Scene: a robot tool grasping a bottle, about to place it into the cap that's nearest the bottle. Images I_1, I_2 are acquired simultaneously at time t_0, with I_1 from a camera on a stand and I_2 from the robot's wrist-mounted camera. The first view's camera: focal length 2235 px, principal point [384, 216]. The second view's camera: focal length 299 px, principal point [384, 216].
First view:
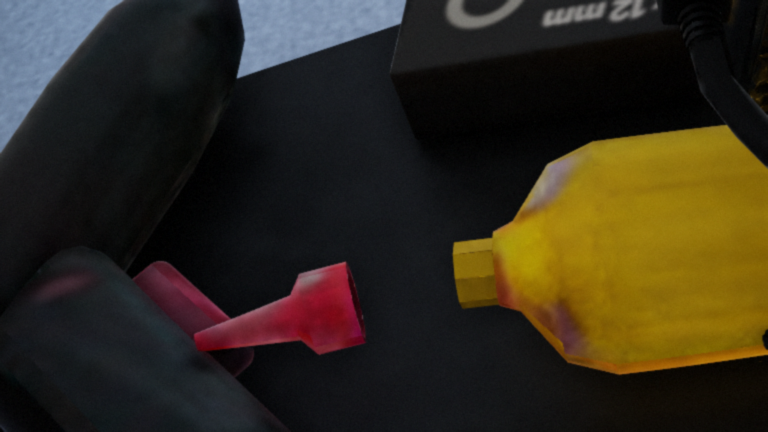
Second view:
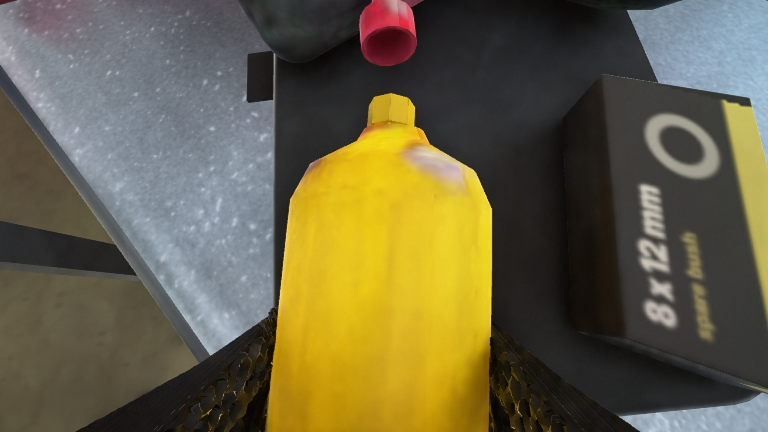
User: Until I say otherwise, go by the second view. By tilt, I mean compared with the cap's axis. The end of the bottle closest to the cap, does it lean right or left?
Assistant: It leans right.
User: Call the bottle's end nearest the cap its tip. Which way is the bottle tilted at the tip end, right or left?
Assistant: Right
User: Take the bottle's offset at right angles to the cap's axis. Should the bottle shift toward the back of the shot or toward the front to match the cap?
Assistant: Toward the back
